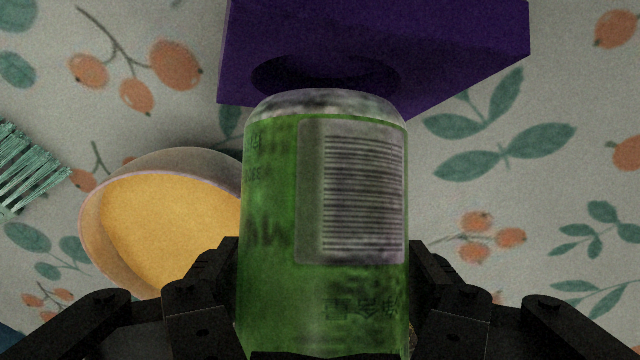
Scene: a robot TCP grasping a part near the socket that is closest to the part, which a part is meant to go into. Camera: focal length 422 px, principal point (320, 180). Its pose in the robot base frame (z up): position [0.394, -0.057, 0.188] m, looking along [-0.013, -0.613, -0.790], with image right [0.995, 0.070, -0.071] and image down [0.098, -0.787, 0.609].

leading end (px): (326, 111)
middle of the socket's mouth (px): (325, 84)
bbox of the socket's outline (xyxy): [250, 51, 401, 107]
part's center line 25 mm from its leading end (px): (324, 180)
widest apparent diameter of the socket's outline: 151 px
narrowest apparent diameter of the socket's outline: 55 px
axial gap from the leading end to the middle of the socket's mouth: 1.56 cm
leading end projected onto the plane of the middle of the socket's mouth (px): (327, 69)
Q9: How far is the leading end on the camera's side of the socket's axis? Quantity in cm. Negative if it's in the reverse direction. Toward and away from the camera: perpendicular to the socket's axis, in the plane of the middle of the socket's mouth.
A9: 1.51
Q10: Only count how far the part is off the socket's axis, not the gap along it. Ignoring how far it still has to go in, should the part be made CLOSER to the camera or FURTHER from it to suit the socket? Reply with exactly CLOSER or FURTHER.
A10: FURTHER
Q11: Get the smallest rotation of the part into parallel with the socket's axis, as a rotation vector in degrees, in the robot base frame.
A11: [0, 0, 0]
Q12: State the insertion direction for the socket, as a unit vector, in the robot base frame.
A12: [-0.07, 0.70, -0.71]
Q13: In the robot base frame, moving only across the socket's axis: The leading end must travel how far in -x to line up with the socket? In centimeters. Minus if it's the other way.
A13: 0.04
